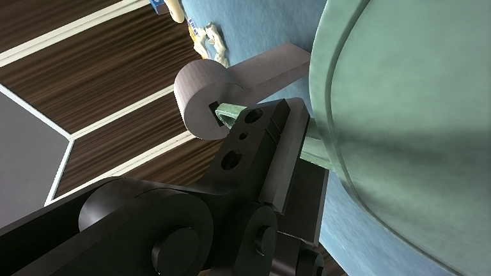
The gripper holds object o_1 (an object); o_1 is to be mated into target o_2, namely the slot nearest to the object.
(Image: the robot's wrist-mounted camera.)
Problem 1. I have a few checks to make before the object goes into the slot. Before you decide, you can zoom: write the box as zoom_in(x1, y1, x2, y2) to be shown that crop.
zoom_in(170, 80, 270, 180)
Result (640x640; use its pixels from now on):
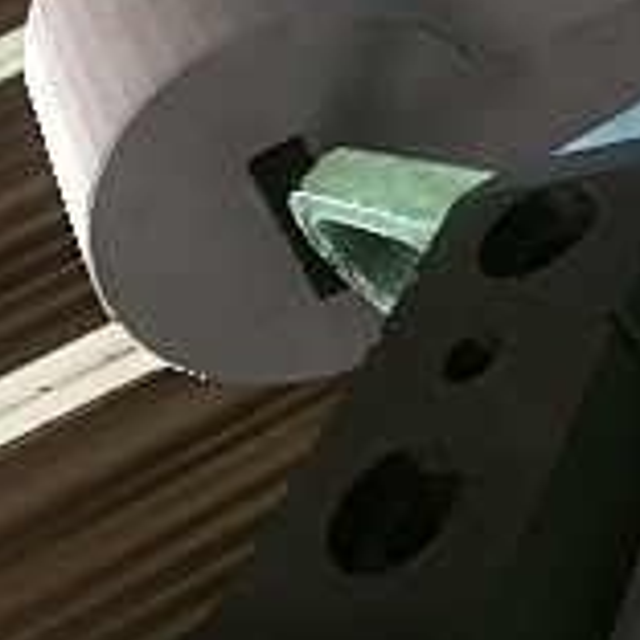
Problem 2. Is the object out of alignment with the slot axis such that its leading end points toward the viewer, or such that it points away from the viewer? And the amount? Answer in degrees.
away, 18 degrees
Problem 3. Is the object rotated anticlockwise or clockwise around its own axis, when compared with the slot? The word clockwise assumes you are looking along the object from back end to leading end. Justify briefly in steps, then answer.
Across its leading end, its midline runs from [315, 251] to [357, 205]
Matched to the slot, that would run from [312, 247] to [360, 209]
So it's rolled about 9° anticlockwise
Final answer: anticlockwise
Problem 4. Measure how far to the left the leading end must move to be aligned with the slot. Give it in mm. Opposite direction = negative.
1.3
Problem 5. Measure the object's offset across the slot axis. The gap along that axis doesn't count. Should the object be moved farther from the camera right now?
Yes
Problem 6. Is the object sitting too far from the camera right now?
No
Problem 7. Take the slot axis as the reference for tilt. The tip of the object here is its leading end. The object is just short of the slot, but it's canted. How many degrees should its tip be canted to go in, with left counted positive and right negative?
-20°
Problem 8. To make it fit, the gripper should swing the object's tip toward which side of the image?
Right
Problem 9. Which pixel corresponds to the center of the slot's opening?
[317, 220]
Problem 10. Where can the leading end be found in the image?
[336, 228]
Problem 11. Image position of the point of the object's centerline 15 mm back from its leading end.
[412, 251]
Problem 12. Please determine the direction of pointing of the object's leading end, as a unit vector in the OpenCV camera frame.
[-0.59, -0.24, 0.77]
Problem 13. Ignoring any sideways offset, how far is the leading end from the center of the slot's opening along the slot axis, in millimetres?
3.7 mm
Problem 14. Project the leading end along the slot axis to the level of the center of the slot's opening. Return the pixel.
[324, 208]
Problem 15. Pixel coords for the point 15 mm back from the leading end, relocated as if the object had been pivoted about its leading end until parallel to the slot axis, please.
[387, 314]
